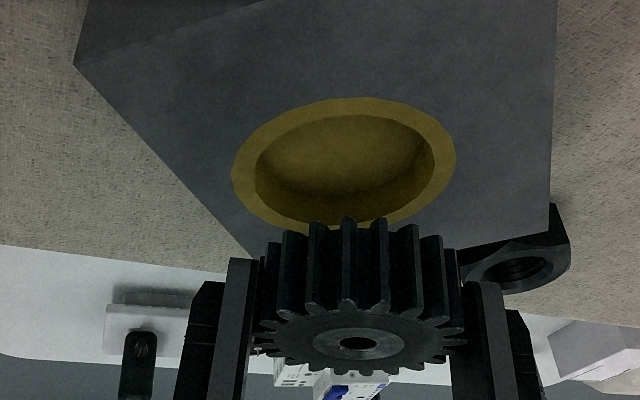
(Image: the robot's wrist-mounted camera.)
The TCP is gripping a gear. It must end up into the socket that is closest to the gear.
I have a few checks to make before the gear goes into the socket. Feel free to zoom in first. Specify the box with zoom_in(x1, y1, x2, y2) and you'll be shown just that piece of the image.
zoom_in(140, 10, 530, 400)
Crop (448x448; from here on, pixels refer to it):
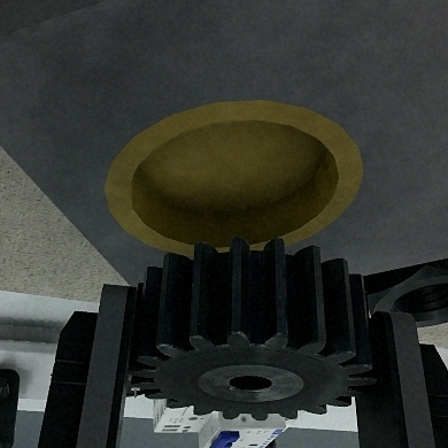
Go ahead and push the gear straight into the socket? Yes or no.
No. Swing the gear's tail end 6.4° right, pivoting on its leading end. Move the gear 1 mm left and 2 mm toward the camera. Then guide it straight in.
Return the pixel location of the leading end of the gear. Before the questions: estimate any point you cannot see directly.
(250, 296)
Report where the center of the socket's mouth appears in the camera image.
(234, 192)
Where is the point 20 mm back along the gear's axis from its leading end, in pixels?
(250, 383)
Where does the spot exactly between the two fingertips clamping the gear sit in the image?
(252, 332)
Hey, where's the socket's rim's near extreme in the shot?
(225, 121)
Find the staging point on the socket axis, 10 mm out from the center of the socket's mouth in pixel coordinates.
(238, 226)
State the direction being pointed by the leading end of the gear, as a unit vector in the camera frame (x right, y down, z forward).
[0.04, -0.83, 0.56]
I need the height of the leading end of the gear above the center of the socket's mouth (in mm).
28 mm
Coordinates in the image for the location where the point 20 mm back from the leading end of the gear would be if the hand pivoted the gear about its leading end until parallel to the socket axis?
(261, 383)
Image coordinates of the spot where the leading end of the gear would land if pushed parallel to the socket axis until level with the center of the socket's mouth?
(238, 197)
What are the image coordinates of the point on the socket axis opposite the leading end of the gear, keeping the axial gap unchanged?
(246, 292)
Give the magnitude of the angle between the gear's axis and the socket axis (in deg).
6.4°
